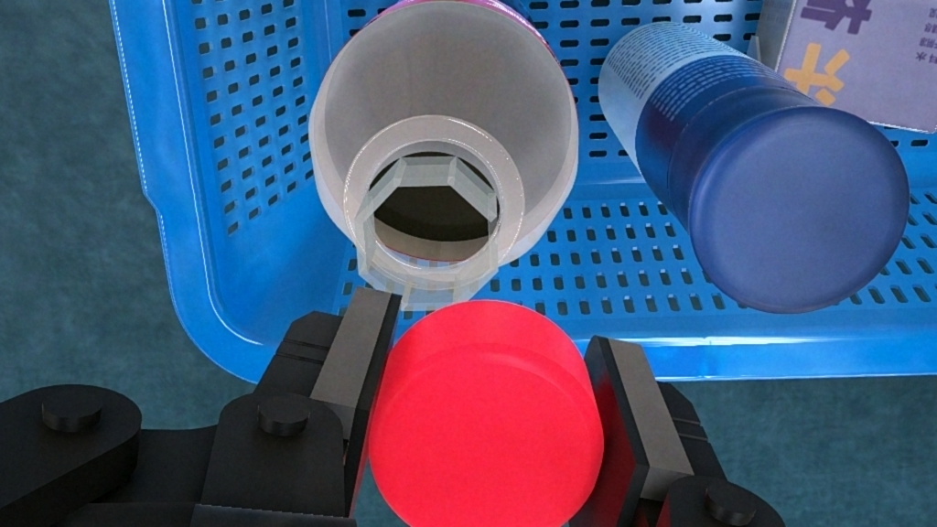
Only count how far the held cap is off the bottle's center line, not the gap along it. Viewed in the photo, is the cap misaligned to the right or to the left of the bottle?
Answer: Right
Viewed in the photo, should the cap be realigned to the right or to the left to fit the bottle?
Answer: Left
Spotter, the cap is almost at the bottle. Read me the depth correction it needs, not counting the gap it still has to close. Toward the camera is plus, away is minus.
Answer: +13.1 mm
